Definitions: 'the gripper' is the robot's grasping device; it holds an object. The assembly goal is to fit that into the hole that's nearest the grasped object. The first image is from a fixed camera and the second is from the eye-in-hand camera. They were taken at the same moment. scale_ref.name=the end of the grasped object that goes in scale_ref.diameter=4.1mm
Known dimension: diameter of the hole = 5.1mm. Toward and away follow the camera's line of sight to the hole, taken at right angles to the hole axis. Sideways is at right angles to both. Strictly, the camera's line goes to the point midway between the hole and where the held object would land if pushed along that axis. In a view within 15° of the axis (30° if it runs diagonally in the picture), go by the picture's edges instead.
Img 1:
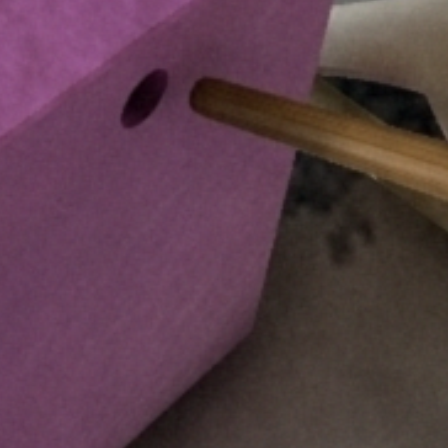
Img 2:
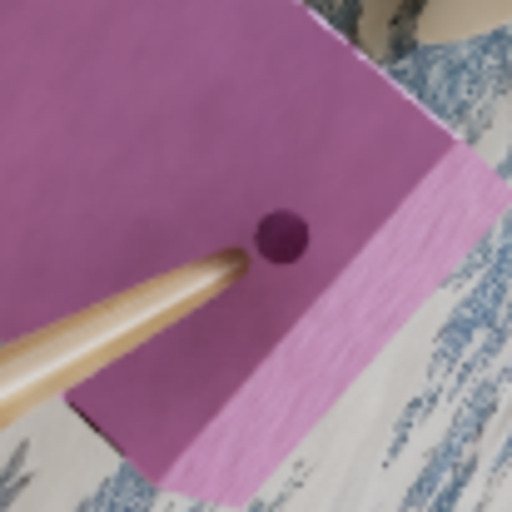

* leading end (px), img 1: [195, 93]
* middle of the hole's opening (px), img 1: [144, 98]
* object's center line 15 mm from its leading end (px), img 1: [383, 151]
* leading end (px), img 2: [237, 260]
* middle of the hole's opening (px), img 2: [282, 237]
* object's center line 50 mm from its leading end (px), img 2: [57, 357]
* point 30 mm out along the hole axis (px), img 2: [193, 182]
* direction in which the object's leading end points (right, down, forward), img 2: [0.32, -0.15, 0.94]
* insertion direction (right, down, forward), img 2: [0.30, 0.14, 0.94]
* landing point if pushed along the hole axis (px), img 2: [241, 262]
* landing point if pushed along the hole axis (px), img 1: [180, 82]
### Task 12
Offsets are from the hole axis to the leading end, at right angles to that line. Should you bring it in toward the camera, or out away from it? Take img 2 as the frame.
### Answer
In toward the camera
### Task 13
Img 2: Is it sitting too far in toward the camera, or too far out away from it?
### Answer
Too far out away from it
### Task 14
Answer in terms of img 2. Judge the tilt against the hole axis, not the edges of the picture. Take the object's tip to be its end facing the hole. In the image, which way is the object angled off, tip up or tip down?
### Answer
Tip up
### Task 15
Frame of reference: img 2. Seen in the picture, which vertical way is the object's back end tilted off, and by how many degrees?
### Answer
Down, 15°
